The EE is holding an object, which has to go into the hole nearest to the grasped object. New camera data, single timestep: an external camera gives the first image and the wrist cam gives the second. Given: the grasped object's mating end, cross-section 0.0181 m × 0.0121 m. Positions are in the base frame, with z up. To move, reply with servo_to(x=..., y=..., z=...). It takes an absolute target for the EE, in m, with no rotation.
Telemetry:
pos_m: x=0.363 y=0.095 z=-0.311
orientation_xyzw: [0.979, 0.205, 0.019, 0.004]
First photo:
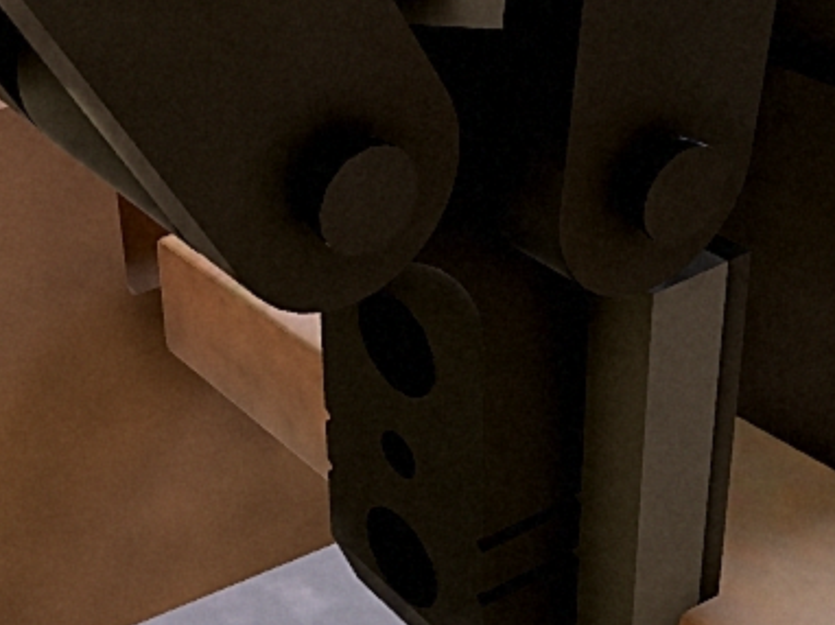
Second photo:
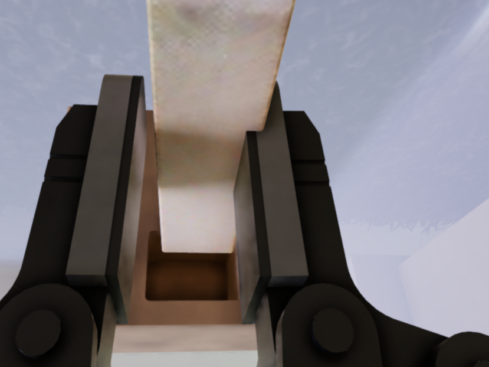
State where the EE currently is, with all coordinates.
x=0.363 y=0.095 z=-0.311
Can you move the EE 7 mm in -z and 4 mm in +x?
servo_to(x=0.367, y=0.095, z=-0.318)
